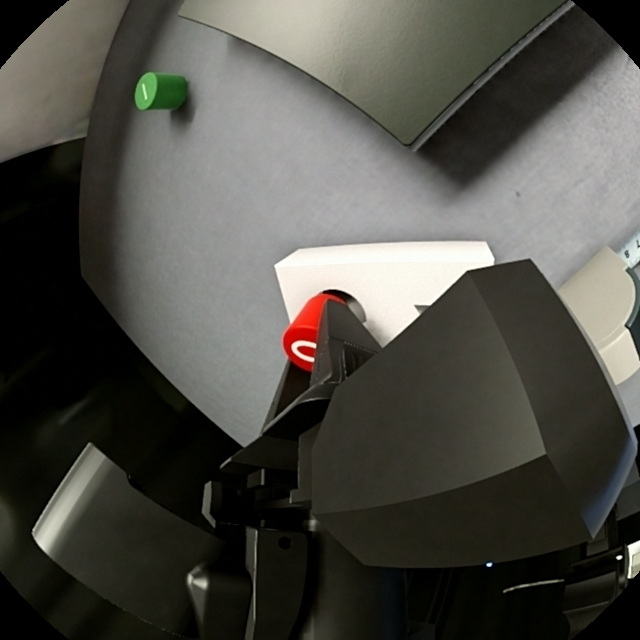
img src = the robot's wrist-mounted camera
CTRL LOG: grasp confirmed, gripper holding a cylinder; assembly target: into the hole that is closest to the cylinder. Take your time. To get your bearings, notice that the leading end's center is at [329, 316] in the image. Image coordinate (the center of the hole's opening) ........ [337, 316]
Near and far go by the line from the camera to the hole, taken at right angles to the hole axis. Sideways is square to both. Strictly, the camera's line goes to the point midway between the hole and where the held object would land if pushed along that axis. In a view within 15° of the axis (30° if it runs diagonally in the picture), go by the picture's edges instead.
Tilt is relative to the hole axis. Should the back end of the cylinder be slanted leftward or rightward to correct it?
It should be slanted leftward.
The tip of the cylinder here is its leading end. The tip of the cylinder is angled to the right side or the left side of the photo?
It is angled to the left side.
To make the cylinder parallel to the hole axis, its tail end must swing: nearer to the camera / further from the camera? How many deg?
1 deg nearer
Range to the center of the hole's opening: 14.8 cm
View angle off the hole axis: 37 deg
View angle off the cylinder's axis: 40 deg
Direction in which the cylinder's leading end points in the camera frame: [0.33, -0.57, 0.75]
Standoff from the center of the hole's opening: 2.3 mm
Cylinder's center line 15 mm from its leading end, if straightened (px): [317, 332]
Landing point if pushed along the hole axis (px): [330, 314]
